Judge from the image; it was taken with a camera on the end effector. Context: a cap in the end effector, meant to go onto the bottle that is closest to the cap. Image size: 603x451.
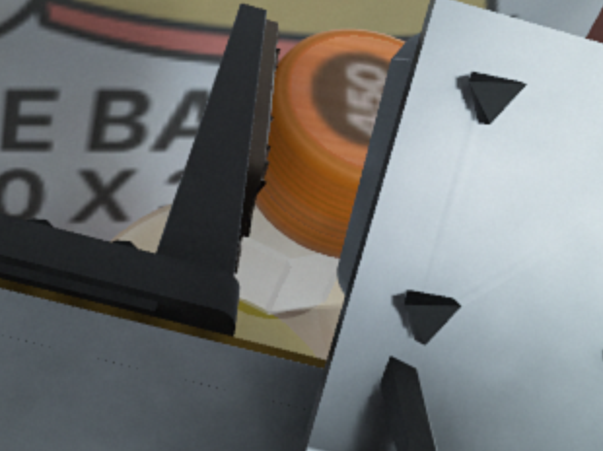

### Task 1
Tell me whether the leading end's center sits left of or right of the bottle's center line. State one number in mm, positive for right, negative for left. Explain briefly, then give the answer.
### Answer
Leading end at (339, 176), bottle at (292, 196)
Gap along the axis ≈ 6.2 mm
Pushed straight on, it lands at (328, 198)
Its miss has a component of 33.6 px right
Scale that way ≈ 6.21 px/mm
Offset = 33.6 / 6.21 = 5.4 mm
Answer: 5.4

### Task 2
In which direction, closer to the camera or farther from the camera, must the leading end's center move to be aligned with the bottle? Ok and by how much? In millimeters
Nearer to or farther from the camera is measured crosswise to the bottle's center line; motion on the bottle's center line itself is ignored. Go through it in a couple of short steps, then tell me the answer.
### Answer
Leading end at (339, 176), bottle at (292, 196)
Gap along the axis ≈ 6.2 mm
Pushed straight on, it lands at (328, 198)
Its miss has a component of 13.3 px farther from the camera
Scale that way ≈ 4.85 px/mm
Offset = 13.3 / 4.85 = 2.7 mm
Answer: Closer, 2.7 mm

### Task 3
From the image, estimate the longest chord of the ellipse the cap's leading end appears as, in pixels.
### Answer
202 px

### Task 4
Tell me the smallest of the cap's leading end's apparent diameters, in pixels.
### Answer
154 px

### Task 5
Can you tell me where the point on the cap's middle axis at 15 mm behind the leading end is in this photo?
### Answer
(367, 117)

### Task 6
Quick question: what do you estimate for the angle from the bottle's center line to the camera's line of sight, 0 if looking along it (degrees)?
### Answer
38°

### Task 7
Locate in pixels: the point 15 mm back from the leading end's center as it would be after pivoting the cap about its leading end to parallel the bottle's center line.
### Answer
(367, 117)
